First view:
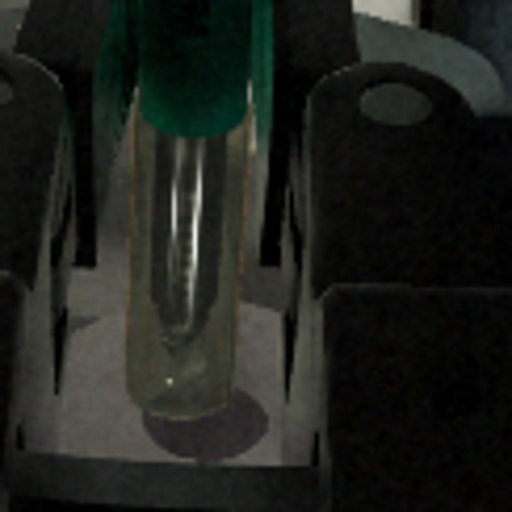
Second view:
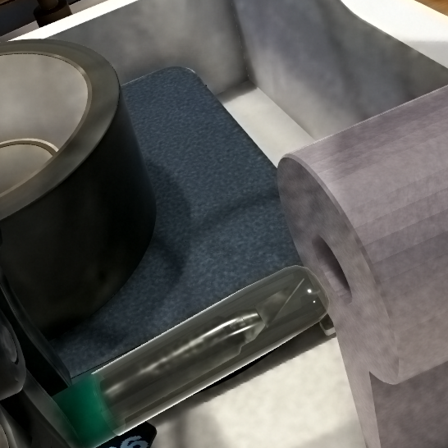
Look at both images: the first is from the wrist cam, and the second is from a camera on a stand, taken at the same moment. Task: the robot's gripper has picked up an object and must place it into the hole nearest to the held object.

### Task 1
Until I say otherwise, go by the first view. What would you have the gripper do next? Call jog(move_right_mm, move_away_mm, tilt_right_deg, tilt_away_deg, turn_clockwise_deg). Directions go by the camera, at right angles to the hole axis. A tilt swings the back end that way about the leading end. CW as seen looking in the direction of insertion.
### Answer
jog(3.5, 1.7, 1, -8, 0)
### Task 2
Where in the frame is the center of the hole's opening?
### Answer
[205, 420]
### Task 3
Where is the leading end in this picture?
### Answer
[178, 410]
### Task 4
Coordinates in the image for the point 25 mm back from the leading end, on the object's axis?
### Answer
[185, 256]
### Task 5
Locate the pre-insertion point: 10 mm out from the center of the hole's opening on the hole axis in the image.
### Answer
[209, 371]
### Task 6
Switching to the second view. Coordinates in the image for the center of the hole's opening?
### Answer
[330, 267]
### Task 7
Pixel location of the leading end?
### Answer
[320, 283]
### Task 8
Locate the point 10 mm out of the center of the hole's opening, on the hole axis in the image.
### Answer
[283, 288]
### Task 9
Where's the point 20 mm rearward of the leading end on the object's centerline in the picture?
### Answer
[225, 336]
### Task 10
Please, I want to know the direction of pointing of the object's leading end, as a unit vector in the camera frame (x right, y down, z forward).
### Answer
[0.87, -0.49, -0.01]
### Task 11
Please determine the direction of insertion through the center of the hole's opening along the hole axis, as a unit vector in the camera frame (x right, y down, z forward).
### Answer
[0.92, -0.39, 0.07]
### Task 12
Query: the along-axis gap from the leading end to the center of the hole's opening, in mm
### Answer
3.8
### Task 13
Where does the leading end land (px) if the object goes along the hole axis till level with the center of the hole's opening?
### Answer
[339, 274]
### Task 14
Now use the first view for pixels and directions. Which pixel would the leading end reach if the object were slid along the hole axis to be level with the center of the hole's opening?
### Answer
[176, 427]
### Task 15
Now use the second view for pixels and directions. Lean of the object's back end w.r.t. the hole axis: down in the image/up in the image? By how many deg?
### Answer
5° down
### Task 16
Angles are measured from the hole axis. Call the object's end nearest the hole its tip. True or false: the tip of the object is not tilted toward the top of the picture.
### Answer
False
